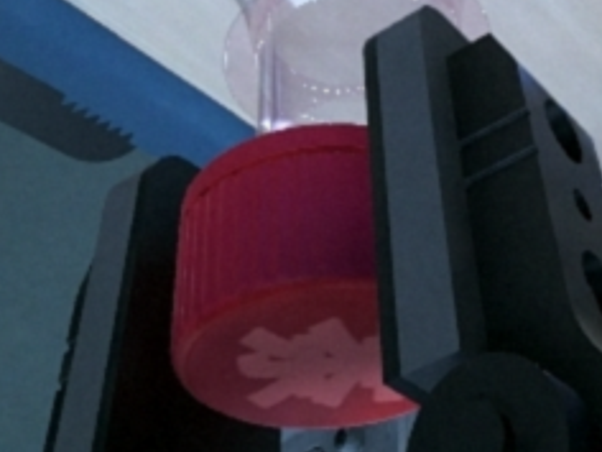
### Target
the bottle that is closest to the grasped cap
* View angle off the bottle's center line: 52°
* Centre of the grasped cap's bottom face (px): (328, 213)
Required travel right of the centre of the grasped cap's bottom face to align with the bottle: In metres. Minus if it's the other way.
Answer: 0.0048
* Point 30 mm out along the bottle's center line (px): (395, 430)
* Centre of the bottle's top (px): (369, 160)
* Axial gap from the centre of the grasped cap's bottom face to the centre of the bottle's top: 0.0084 m
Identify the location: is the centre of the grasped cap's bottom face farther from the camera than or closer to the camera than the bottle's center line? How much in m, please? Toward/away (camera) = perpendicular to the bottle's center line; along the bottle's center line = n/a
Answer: 0.0029 m closer
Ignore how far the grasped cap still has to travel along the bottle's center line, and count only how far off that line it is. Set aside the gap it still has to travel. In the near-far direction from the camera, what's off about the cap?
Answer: It's too near the camera.
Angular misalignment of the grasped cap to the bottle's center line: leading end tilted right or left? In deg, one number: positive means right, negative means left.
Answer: 1
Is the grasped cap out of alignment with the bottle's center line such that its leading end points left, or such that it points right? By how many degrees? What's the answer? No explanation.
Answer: 1° right
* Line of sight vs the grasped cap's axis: 55°
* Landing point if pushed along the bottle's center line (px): (324, 148)
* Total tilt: 2°
